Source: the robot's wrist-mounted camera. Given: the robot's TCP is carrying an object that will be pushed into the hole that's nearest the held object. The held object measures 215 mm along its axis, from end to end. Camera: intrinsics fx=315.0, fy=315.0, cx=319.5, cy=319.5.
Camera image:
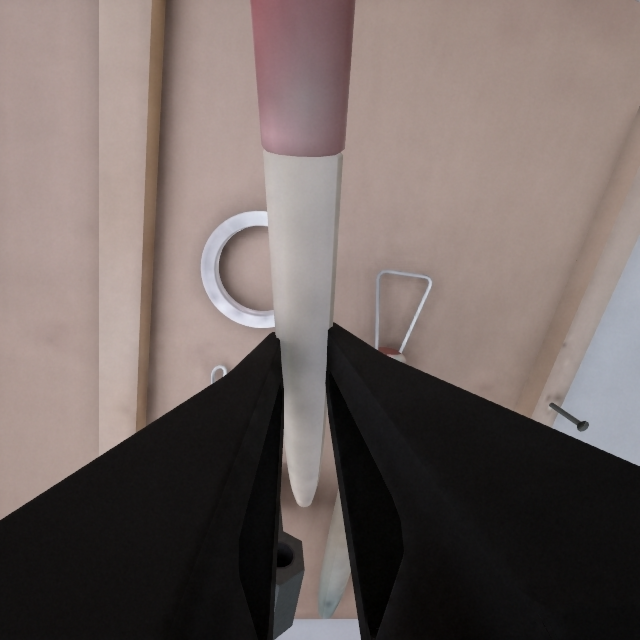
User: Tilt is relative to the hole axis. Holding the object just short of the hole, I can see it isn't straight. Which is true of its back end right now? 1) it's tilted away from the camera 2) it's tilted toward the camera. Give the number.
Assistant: 2

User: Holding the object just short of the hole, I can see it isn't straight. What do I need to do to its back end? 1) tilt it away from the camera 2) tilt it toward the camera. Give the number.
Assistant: 1

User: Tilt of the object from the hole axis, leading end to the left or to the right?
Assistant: right

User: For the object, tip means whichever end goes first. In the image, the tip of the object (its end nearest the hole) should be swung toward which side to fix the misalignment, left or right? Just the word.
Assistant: left

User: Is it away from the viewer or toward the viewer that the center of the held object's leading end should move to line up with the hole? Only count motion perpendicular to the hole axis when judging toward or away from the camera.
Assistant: toward

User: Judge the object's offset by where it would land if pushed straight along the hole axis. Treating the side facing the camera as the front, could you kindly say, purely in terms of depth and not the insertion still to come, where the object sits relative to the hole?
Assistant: Behind it

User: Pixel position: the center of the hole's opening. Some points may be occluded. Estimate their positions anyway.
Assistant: (278, 554)

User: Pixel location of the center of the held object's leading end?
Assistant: (304, 501)

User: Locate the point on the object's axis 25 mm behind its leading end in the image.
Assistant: (303, 476)

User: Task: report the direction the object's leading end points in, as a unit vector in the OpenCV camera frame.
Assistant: [-0.03, 0.78, 0.63]

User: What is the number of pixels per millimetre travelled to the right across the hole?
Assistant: 2.0

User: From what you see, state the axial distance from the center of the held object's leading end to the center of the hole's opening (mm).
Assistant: 35.4

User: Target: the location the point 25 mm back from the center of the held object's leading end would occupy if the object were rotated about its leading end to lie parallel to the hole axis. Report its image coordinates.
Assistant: (313, 458)

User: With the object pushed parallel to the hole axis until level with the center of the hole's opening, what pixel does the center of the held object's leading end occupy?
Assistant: (292, 556)
